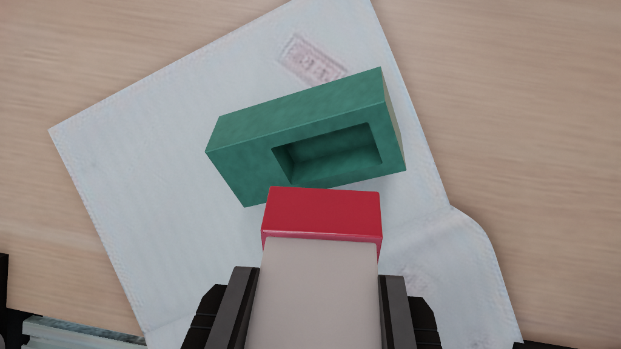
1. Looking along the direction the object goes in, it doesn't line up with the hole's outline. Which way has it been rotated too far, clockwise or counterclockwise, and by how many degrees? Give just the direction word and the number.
clockwise 22
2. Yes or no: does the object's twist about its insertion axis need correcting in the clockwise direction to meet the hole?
No
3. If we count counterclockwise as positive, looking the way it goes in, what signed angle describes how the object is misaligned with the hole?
-22°
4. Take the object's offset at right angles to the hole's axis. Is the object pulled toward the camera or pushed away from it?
pulled
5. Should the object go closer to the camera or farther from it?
Farther
